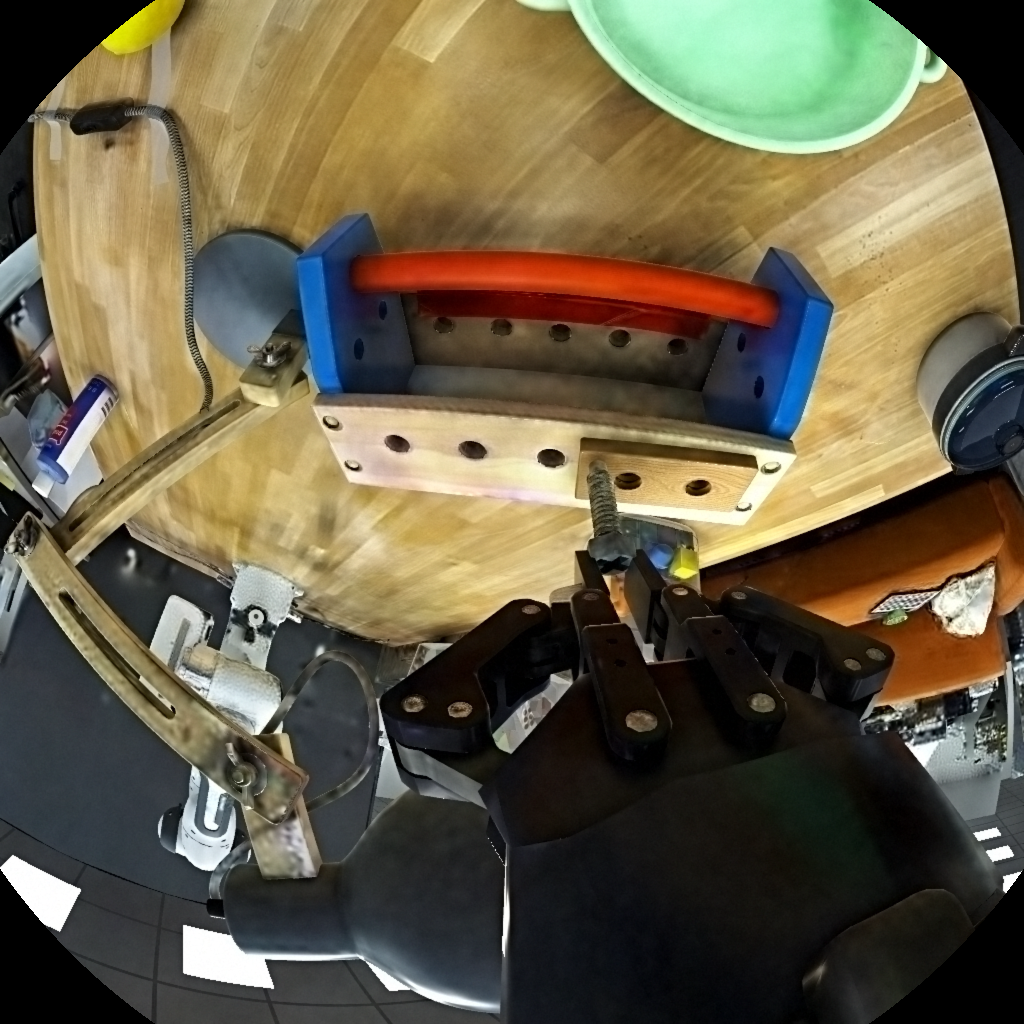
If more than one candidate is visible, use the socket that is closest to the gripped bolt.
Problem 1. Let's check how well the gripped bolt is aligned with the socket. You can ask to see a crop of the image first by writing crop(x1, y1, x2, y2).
crop(490, 350, 670, 530)
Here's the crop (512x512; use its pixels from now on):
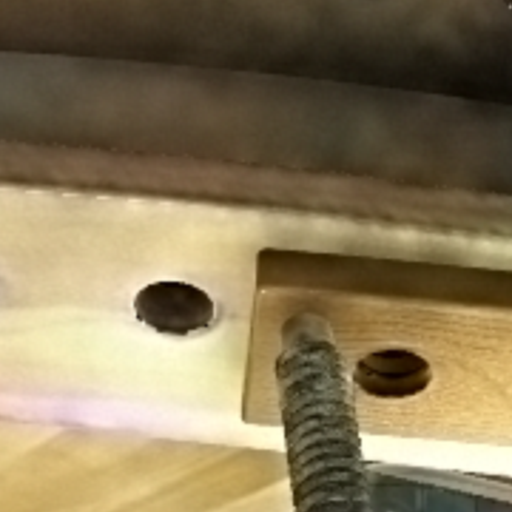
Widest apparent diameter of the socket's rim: 78 px
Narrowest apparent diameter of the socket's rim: 47 px
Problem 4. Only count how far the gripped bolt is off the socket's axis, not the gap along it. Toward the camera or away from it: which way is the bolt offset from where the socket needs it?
Toward
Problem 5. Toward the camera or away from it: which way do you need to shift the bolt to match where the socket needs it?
Away
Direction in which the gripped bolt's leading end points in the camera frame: [0.00, -0.82, 0.57]
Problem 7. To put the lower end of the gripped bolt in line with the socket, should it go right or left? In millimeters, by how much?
Right, 14.7 mm
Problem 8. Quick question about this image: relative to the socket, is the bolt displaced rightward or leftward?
It's displaced leftward.
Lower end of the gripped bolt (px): (304, 328)
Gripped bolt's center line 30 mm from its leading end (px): (328, 485)
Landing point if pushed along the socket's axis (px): (304, 312)
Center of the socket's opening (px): (392, 374)
